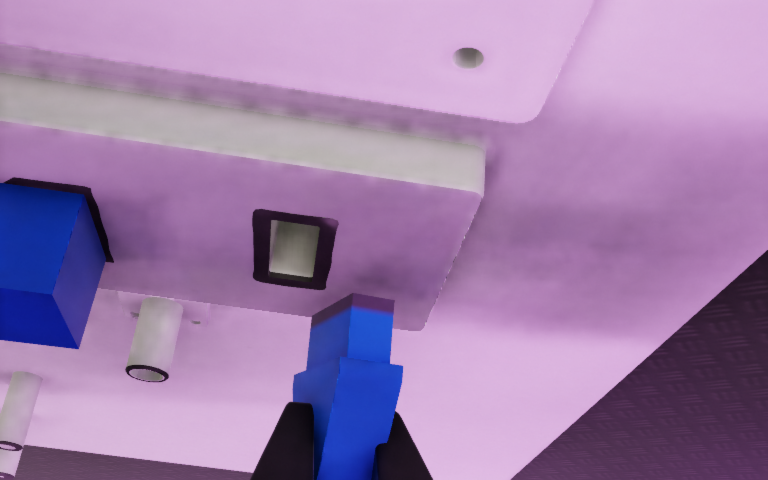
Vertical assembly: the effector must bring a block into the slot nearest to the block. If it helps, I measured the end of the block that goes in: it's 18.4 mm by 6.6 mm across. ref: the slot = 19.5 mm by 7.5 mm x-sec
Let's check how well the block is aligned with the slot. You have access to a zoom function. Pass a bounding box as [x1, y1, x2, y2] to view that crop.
[180, 40, 620, 480]
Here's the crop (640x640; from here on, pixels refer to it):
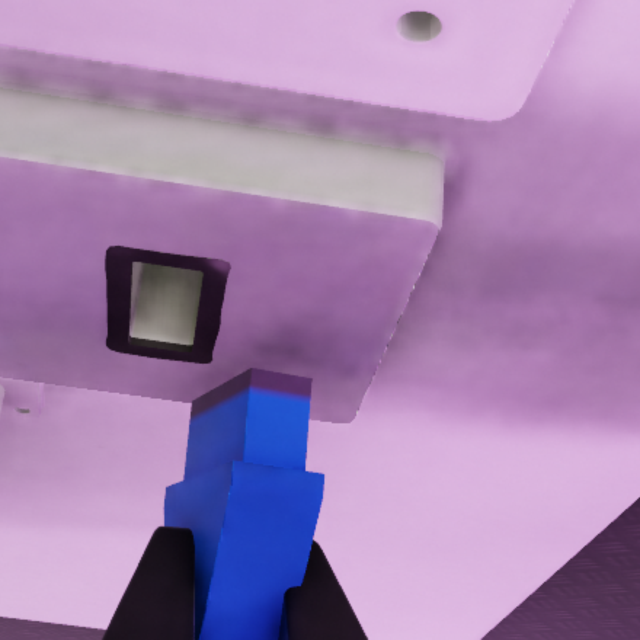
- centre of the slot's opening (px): (163, 310)
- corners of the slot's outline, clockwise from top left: (130, 260), (204, 271), (192, 353), (127, 344)
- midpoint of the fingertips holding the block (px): (242, 546)
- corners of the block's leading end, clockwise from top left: (191, 401), (251, 367), (312, 378), (246, 410)
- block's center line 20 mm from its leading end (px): (231, 584)
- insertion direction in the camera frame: [0.09, -0.87, 0.48]
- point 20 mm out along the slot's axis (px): (135, 485)
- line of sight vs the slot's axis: 63°
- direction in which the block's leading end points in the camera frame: [0.07, -0.95, 0.31]
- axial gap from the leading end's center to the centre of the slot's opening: 8 mm
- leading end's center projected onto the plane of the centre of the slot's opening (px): (256, 321)
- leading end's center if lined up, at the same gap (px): (152, 378)

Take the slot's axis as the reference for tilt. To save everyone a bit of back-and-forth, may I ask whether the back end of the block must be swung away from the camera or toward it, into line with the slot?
Toward

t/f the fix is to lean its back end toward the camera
true

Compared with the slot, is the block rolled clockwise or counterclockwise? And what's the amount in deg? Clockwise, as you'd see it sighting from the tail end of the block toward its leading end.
clockwise, 16°

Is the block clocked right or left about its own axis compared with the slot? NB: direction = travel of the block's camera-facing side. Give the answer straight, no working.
right

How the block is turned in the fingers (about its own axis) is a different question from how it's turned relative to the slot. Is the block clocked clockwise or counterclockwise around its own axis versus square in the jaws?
clockwise

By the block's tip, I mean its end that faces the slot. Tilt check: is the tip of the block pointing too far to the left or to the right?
left

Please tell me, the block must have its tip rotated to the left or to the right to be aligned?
To the right.

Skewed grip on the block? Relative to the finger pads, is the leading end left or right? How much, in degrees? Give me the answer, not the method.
right, 1°
